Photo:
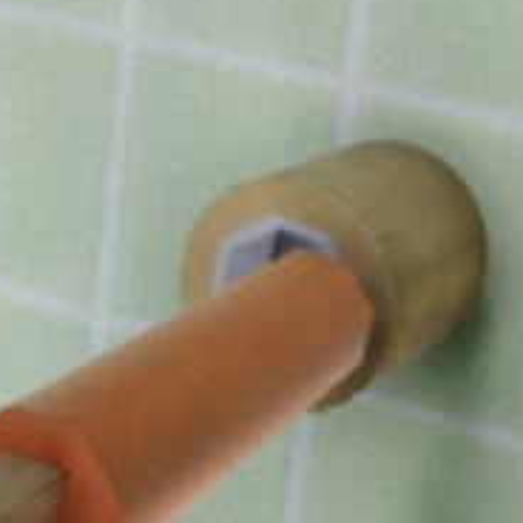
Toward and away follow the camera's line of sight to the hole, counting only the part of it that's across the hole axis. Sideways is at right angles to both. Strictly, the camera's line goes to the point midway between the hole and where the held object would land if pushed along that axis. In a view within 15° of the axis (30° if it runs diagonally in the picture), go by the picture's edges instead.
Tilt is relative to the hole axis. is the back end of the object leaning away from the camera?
no
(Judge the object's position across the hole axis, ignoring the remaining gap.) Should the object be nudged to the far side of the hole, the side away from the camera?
Yes
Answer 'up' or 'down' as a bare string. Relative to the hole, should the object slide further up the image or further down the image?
up
